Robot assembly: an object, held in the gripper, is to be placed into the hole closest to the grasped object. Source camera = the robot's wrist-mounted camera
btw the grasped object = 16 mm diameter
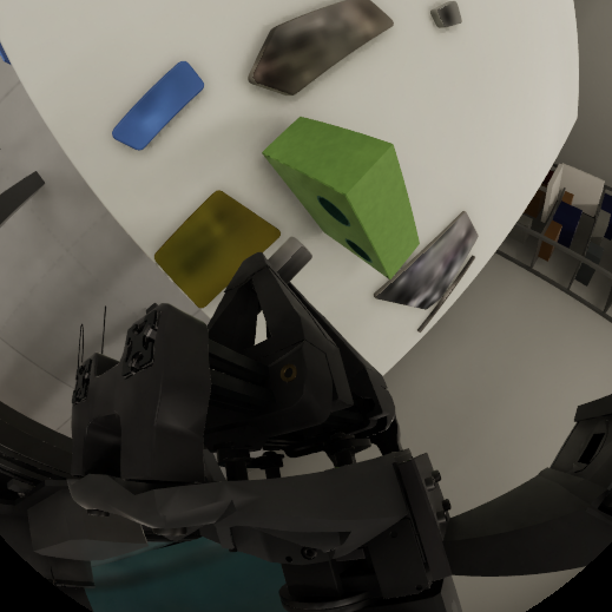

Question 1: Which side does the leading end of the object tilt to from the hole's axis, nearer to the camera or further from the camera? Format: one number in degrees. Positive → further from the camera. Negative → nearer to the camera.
-1.0

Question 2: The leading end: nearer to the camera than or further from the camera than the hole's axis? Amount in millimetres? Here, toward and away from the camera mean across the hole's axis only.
Can't tell exactly from this view: probably between 8.0 mm nearer and 5.0 mm further. I'd look again from closer, or from another side.

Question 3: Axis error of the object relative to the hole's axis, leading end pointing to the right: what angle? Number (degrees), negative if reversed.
1.8
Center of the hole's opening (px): [333, 211]
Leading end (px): [303, 245]
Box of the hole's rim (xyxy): [318, 197, 348, 225]
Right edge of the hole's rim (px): [348, 225]
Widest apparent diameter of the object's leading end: 31 px
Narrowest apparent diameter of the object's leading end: 2 px
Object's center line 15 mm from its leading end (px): [282, 266]
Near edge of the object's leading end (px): [303, 244]
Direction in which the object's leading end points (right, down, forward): [0.69, -0.72, 0.04]
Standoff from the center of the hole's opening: 24.6 mm
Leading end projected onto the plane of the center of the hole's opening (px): [334, 211]
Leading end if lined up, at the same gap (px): [302, 245]
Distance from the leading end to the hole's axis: 2.1 mm
